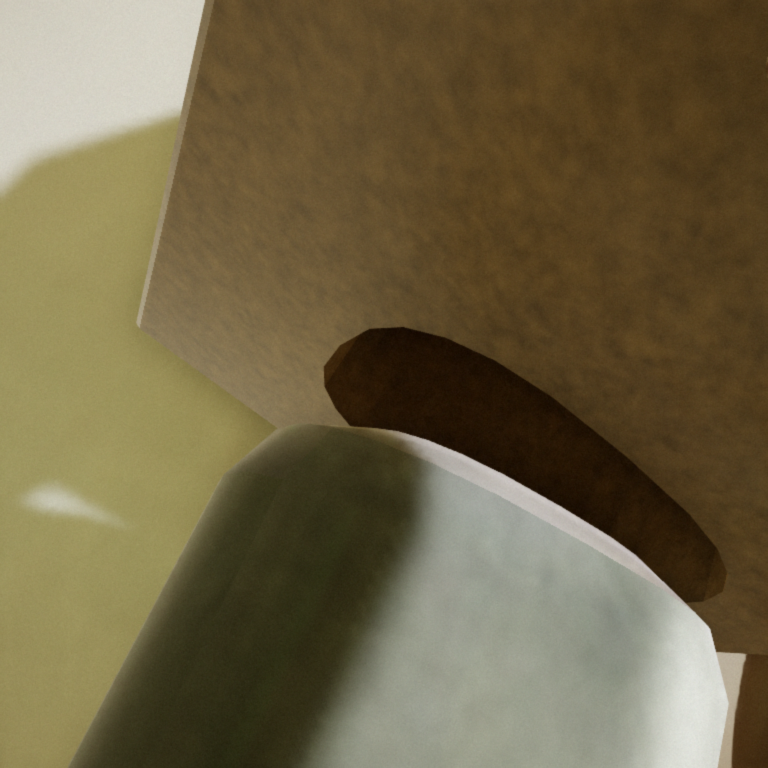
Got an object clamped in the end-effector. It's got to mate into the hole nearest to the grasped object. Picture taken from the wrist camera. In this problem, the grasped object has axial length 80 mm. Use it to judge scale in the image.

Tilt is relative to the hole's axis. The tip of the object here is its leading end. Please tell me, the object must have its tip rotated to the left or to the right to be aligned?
To the right.
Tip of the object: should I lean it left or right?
Right.
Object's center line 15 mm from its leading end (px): [436, 680]
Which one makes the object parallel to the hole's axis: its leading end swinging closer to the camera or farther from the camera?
Farther
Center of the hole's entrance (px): [513, 483]
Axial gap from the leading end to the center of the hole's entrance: 7.1 mm
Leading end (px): [495, 510]
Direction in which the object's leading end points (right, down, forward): [0.38, -0.85, 0.37]
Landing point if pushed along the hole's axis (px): [523, 447]
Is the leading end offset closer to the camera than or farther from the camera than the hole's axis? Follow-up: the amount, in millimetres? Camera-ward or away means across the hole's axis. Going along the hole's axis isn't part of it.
7.8 mm closer
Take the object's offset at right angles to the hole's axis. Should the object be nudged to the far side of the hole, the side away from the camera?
Yes
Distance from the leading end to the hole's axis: 7.8 mm
